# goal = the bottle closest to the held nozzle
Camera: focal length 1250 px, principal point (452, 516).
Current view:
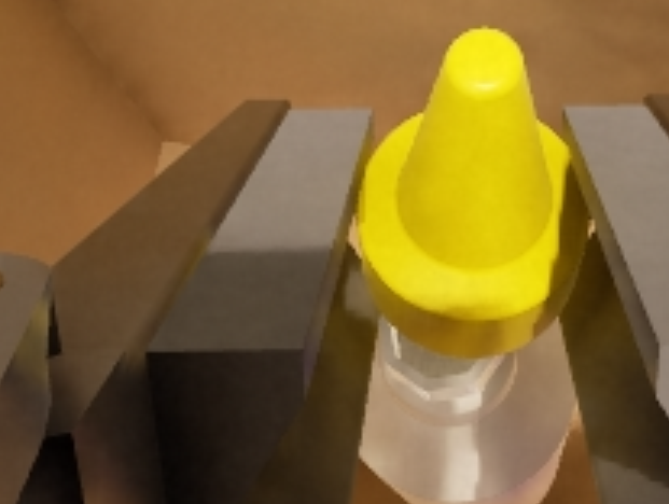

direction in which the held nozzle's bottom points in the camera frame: [-0.01, 0.19, 0.98]
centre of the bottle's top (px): (440, 328)
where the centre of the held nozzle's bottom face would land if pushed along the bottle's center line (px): (481, 330)
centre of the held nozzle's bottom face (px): (470, 259)

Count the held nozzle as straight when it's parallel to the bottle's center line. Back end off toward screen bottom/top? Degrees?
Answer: Toward screen top, 7°

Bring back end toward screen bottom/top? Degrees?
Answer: Toward screen bottom, 7°

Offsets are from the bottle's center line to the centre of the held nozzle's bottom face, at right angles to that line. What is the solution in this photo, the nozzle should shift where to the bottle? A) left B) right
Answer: A
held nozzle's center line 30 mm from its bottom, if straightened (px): (452, 143)
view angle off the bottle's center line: 13°

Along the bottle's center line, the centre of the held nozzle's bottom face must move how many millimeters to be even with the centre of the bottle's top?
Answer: Can't tell exactly when looking along the axis: about 27 to 43 mm. A look from the side would help.

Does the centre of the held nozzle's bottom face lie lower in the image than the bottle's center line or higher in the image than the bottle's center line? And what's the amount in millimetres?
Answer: lower, 0.3 mm

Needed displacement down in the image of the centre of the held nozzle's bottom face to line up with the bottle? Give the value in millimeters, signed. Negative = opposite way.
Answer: -0.3
